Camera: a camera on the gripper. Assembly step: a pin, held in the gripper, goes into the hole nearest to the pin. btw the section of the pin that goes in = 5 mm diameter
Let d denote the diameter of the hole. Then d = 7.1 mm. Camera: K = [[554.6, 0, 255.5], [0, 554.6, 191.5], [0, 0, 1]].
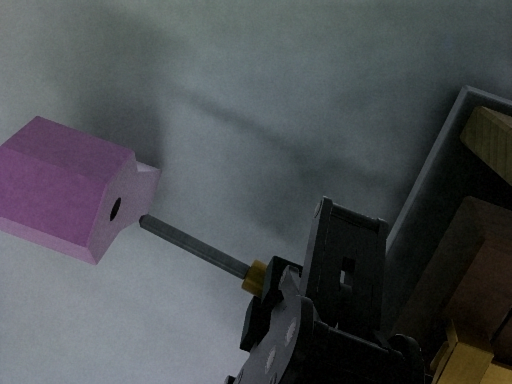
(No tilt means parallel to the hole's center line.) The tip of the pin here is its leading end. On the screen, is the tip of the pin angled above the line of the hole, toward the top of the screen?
Yes
